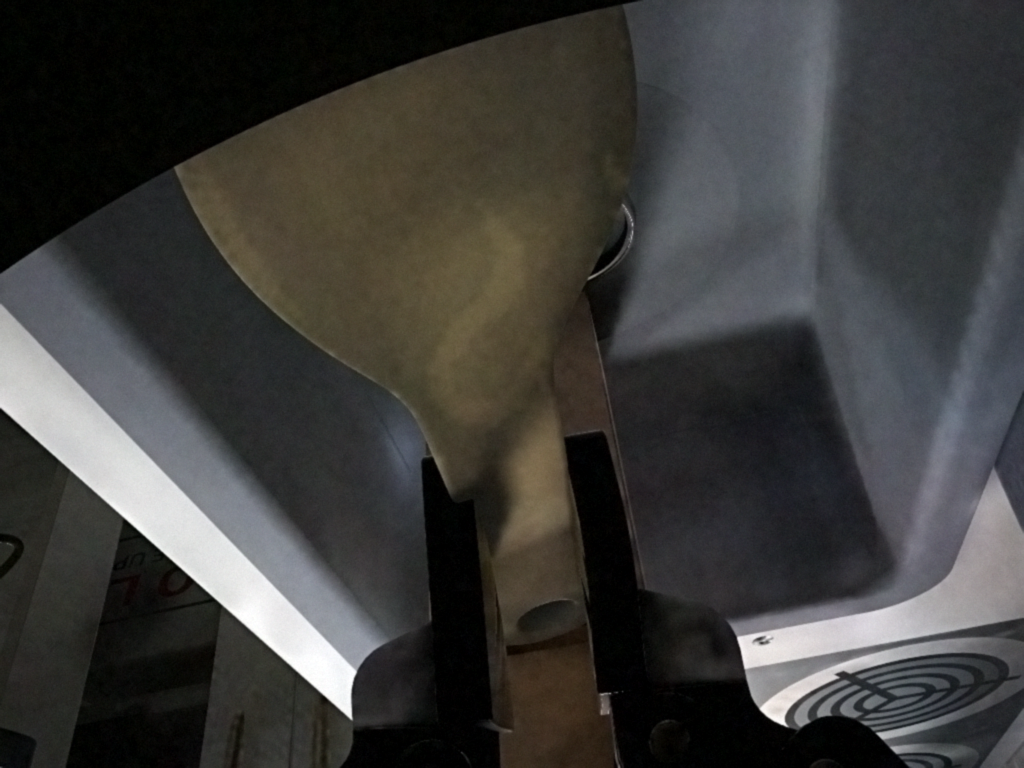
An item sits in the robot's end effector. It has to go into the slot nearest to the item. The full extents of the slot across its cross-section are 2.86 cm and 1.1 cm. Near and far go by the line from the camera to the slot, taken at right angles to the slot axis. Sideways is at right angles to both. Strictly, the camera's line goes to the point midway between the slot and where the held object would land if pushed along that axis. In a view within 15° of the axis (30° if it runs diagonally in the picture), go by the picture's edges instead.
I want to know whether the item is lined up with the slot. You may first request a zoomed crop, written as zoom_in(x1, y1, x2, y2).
zoom_in(400, 280, 840, 720)
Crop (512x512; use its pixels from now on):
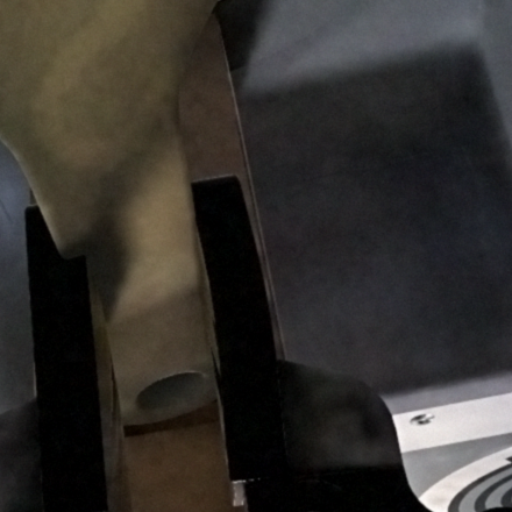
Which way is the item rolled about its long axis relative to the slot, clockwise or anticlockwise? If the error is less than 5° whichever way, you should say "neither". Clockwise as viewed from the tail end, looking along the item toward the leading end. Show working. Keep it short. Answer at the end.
Across its leading end, its midline runs from [141, 402] to [203, 381]
Matched to the slot, that would run from [139, 396] to [204, 387]
So it's rolled about 11° anticlockwise
Final answer: anticlockwise
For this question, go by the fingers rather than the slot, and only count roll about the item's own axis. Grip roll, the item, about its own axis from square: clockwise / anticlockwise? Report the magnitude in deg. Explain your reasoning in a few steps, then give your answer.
Across its leading end, its midline runs from [141, 402] to [203, 381]
Square in the fingers, that would run from [139, 396] to [204, 386]
So it's rolled about 10° anticlockwise
Final answer: anticlockwise, 10°
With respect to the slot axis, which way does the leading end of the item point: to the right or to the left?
left
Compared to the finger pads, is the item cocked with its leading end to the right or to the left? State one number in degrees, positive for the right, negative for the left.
2
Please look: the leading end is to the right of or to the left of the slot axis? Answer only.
right
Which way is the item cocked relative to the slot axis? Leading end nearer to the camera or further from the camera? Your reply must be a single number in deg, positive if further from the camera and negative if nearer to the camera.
6
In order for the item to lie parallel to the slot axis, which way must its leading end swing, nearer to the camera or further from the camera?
nearer
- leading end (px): [172, 391]
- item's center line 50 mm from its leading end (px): [141, 276]
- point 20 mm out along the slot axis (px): [134, 357]
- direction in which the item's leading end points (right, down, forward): [0.12, 0.56, 0.82]
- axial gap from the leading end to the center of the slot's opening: 4.0 mm
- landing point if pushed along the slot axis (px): [176, 400]
